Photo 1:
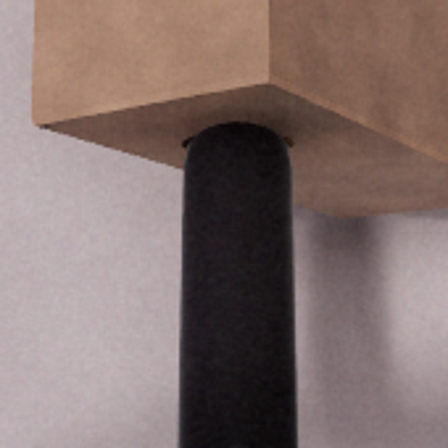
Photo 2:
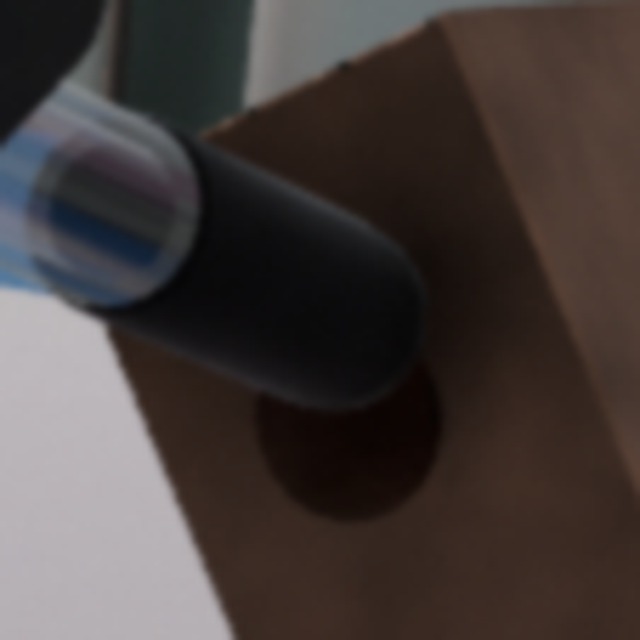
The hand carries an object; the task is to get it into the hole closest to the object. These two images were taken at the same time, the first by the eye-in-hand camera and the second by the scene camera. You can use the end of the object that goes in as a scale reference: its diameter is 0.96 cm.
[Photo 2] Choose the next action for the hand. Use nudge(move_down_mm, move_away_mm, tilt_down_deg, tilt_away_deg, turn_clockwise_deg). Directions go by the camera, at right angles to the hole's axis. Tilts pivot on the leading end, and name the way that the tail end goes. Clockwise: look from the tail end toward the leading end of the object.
nudge(4.7, 1.5, 14, 4, 0)
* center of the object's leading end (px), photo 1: (238, 143)
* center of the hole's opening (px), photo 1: (237, 144)
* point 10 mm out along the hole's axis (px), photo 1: (238, 251)
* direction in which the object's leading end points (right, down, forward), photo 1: [-0.01, -0.95, 0.30]
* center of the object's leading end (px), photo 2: (350, 323)
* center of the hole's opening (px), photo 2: (348, 419)
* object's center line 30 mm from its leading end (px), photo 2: (100, 205)
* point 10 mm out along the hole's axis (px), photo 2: (261, 435)
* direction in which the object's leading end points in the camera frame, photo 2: [0.40, 0.10, 0.91]
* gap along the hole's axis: 1 mm
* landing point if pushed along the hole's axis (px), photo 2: (360, 322)
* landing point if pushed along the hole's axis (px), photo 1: (237, 131)
